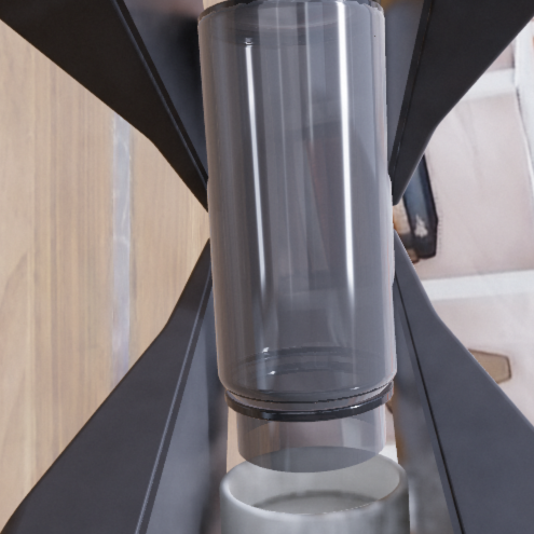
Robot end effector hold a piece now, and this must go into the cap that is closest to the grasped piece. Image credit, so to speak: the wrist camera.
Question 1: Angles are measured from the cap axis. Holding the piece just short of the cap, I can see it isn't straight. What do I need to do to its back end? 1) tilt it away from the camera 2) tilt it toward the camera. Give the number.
1
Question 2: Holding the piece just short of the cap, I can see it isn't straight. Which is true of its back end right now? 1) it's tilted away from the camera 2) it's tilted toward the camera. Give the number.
2
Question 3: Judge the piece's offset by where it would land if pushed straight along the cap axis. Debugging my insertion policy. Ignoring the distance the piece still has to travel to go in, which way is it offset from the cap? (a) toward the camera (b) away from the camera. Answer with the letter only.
b
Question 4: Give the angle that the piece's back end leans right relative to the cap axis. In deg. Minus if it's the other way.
0
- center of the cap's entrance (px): (313, 476)
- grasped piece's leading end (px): (312, 440)
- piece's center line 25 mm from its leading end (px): (306, 320)
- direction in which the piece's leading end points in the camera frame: [0.05, 1.00, 0.08]
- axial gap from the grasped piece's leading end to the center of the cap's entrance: 3.6 mm
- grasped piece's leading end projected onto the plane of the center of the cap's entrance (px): (312, 458)
